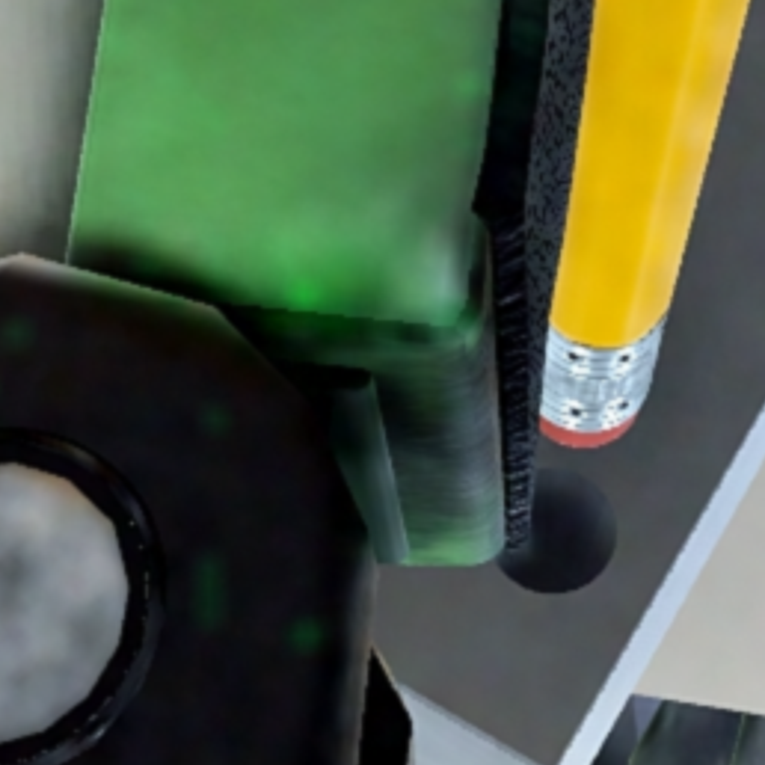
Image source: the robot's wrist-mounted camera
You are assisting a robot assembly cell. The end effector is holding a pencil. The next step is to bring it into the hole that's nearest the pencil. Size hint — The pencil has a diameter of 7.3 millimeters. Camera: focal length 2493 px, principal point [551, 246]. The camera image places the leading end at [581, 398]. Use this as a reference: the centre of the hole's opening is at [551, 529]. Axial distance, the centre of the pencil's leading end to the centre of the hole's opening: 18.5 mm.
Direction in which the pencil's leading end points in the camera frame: [-0.06, 0.41, 0.91]
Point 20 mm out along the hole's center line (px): [578, 422]
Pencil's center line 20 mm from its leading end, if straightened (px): [615, 258]
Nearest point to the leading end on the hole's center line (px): [575, 431]
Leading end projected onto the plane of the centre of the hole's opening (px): [556, 500]
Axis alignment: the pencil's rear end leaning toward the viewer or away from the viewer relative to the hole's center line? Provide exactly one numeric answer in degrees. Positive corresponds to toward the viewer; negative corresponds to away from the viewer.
0.3
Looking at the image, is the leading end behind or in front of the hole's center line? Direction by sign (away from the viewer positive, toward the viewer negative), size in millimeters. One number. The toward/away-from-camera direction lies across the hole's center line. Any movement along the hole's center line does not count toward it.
2.0
